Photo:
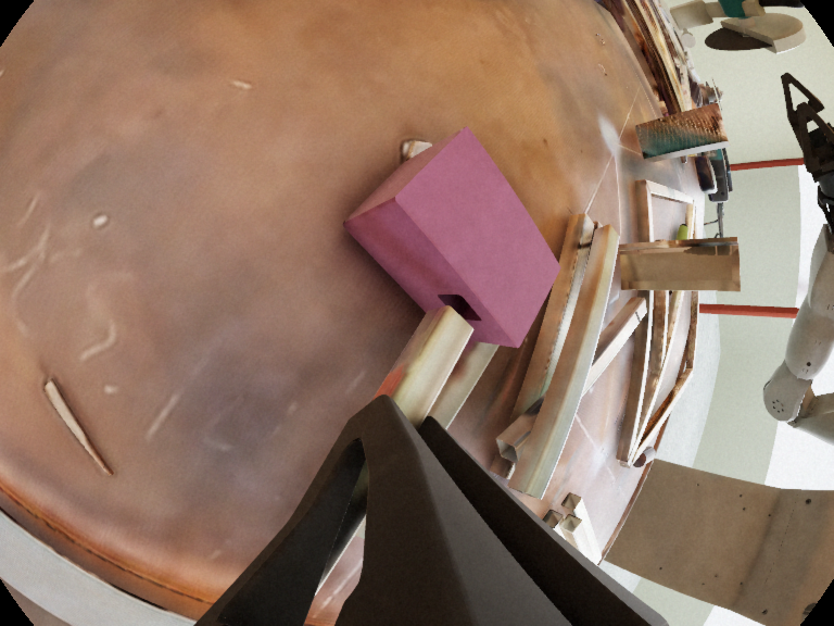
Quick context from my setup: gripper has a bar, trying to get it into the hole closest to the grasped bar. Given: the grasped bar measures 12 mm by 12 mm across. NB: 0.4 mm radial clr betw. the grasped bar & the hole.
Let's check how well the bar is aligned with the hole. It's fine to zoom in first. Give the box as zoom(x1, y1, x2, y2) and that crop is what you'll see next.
zoom(340, 260, 530, 450)
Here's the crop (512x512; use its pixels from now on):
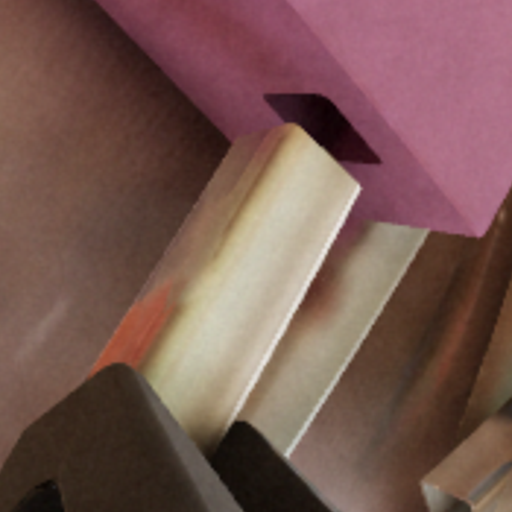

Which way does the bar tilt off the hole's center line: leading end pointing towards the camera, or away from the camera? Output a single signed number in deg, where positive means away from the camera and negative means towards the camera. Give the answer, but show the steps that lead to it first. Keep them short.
If it were straight, the bar would be seen about 69° from end-on
It's seen about 62° from end-on
Its back end leans 69 - 62 = 7° towards the camera, so its leading end points away from the camera
So: 7

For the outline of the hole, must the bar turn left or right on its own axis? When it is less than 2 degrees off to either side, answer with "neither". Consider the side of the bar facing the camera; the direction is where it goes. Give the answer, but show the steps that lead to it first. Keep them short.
Across its leading end, its midline runs from (262, 129) to (331, 195)
Matched to the hole, that would run from (267, 129) to (326, 195)
So it's rolled about 7° left
So: Right

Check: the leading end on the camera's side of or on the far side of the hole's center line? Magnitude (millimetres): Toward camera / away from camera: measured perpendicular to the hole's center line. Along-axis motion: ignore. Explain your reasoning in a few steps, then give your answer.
Leading end at (297, 163), hole at (321, 129)
Gap along the axis ≈ 6.4 mm
Pushed straight in, it lands at (326, 121)
Its miss has a component of 8.9 px towards the camera
Scale that way ≈ 3.37 px/mm
Offset = 8.9 / 3.37 = 2.6 mm
So: 2.6 mm to the camera's side

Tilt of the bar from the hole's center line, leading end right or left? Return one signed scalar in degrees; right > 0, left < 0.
-4
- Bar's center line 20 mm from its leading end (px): (214, 306)
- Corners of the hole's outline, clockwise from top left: (258, 93), (325, 94), (385, 165), (317, 159)
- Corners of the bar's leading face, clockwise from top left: (233, 137), (295, 121), (364, 190), (300, 199)
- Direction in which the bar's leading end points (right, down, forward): [0.49, -0.76, 0.43]
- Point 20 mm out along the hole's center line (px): (230, 262)
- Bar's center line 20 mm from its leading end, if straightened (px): (200, 304)
